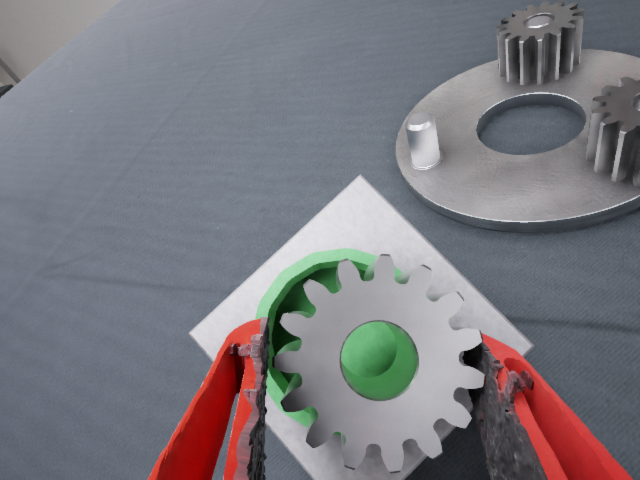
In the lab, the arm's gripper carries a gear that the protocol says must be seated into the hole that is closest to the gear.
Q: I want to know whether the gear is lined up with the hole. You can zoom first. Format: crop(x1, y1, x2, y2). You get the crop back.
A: crop(160, 110, 530, 480)
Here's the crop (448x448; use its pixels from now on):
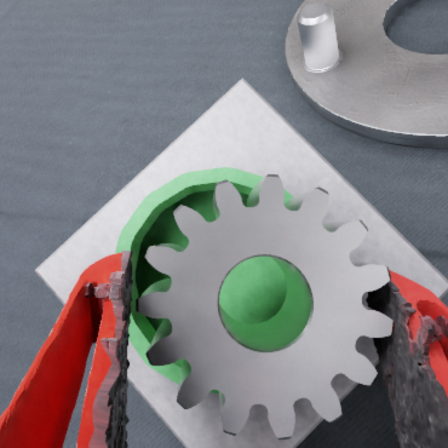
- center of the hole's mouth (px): [220, 276]
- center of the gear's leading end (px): [251, 287]
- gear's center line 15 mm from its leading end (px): [258, 295]
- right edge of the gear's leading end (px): [351, 287]
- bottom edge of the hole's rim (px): [221, 379]
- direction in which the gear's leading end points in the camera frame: [0.02, 0.15, 0.99]
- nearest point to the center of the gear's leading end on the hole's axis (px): [221, 278]
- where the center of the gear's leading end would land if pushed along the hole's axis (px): [248, 284]
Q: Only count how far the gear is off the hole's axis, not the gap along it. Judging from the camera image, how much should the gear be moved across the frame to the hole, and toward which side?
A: 6 mm toward the left
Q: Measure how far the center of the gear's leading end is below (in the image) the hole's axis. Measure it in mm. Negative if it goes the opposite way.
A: 2
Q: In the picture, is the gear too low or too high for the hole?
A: It's too low in the picture.
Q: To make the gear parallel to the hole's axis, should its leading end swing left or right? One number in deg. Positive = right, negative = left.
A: 1
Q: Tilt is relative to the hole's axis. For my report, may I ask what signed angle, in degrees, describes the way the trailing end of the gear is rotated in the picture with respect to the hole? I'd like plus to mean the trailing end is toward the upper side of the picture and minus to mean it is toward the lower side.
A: -2°
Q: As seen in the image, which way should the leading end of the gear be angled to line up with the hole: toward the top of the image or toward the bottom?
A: bottom
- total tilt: 2°
